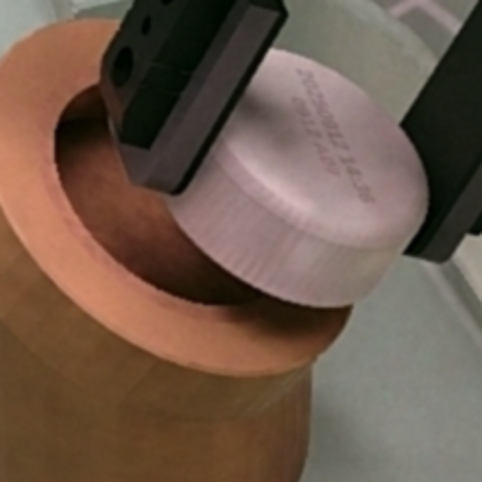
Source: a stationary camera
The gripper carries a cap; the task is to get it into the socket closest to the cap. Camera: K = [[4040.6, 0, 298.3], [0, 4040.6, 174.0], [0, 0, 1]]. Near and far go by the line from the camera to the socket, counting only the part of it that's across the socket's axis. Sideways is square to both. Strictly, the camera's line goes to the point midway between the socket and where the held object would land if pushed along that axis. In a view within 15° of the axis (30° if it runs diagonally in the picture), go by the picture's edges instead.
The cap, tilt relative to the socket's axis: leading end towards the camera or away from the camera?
towards
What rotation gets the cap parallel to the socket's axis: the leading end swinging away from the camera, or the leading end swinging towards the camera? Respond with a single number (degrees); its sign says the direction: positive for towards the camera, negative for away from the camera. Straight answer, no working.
-6
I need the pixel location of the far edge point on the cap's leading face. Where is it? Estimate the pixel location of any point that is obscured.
(315, 155)
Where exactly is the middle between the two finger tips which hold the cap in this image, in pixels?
(289, 165)
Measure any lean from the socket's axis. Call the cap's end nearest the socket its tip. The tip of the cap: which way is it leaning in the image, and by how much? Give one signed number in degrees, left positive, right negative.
-5°
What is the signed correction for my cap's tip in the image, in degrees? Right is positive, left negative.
-5°
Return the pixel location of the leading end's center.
(267, 208)
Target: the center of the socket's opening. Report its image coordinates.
(175, 190)
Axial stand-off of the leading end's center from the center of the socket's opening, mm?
6 mm
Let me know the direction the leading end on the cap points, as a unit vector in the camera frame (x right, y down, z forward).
[-0.49, 0.69, 0.53]
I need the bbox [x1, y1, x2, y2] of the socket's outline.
[53, 80, 293, 305]
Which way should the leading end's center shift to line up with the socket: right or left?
left
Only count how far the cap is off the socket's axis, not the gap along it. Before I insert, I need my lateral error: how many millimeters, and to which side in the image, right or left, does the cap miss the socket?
12 mm, right
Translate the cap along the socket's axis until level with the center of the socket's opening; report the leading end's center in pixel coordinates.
(246, 231)
